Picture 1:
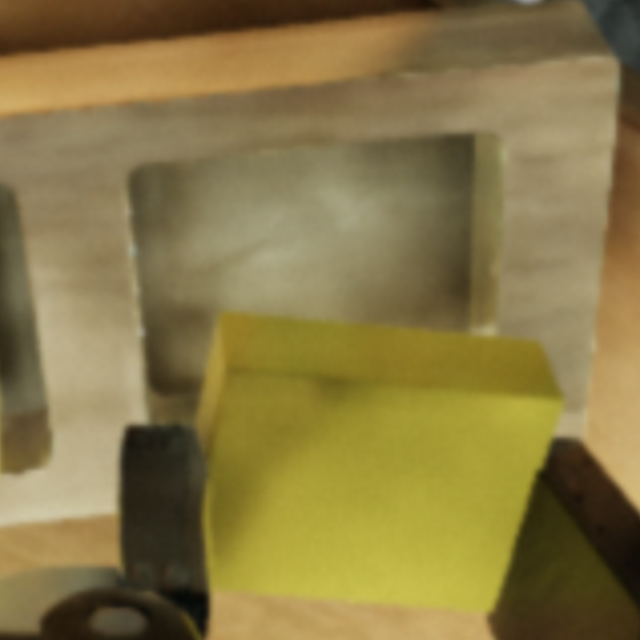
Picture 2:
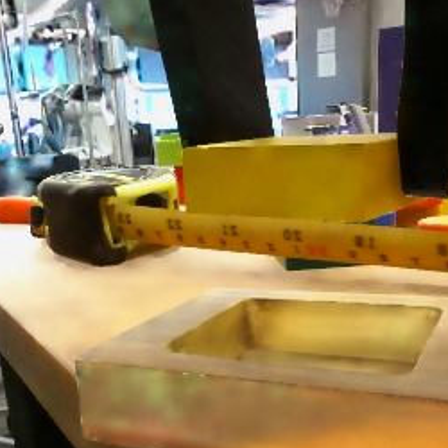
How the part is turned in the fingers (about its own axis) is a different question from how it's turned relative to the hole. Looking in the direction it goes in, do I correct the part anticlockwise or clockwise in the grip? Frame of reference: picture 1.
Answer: anticlockwise

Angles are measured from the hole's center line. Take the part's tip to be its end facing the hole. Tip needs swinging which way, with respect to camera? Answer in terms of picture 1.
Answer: Toward the camera.

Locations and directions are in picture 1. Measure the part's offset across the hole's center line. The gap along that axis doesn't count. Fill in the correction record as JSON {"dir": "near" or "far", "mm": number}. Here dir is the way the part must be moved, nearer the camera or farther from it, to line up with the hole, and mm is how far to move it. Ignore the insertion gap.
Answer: {"dir": "near", "mm": 2.4}

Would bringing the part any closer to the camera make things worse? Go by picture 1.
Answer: No

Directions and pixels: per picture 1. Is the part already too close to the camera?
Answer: No

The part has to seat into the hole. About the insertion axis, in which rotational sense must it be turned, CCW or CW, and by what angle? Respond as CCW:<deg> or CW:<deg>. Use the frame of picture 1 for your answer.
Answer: CCW:12
